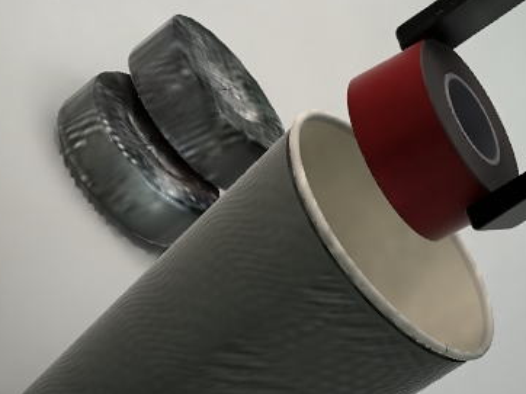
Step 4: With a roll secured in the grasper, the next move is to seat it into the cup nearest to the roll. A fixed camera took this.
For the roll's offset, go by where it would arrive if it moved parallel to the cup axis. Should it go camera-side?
No.
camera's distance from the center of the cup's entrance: 83.8 cm
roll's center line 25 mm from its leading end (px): (470, 119)
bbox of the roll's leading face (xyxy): [346, 76, 446, 241]
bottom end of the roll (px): (397, 158)
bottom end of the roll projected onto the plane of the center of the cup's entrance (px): (351, 194)
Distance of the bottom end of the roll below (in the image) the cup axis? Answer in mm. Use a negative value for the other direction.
-16.2
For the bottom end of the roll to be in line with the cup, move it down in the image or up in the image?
down
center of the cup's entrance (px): (393, 232)
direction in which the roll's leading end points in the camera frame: [-0.83, 0.46, 0.31]
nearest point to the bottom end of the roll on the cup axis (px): (438, 197)
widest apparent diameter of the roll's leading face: 184 px
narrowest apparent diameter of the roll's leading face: 58 px
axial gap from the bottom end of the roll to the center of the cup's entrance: 17.7 mm
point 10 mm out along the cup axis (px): (419, 212)
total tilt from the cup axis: 10°
